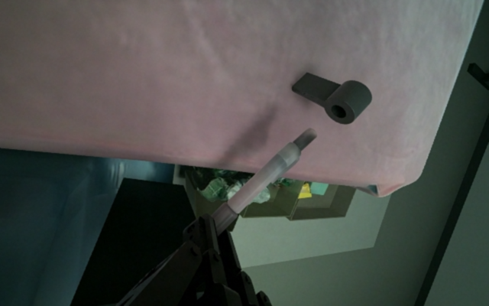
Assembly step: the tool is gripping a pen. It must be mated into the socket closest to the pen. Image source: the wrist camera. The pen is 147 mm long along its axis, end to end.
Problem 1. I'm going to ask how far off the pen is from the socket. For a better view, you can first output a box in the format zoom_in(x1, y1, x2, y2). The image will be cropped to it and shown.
zoom_in(280, 80, 380, 180)
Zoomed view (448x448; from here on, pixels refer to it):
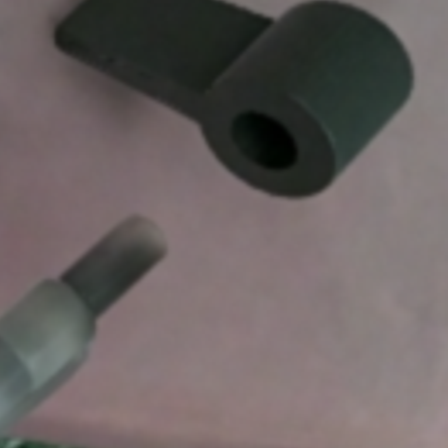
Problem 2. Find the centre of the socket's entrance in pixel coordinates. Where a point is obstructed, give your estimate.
[263, 141]
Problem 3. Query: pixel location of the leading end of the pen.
[149, 231]
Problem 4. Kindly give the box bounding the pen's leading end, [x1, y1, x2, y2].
[127, 210, 171, 252]
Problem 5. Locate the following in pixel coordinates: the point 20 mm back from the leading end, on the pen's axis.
[75, 302]
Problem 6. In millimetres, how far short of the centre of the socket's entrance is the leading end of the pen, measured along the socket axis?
32.6 mm
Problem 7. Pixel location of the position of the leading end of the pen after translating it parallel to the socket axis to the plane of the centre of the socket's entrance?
[256, 120]
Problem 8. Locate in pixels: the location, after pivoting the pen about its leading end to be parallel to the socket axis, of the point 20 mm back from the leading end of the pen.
[79, 303]
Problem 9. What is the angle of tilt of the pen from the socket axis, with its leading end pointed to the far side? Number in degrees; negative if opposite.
-3.1
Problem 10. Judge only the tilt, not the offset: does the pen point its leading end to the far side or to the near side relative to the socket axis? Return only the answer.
near side
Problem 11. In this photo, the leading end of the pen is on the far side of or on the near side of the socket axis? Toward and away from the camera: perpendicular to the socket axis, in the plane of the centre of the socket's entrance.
near side
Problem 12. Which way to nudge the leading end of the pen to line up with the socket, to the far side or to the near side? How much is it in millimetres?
3.7 mm to the far side
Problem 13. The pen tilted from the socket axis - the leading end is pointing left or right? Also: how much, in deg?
1.9° right
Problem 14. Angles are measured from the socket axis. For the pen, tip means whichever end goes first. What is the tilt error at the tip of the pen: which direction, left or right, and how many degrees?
Right, 1.9°
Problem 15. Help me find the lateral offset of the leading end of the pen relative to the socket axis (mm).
5.3
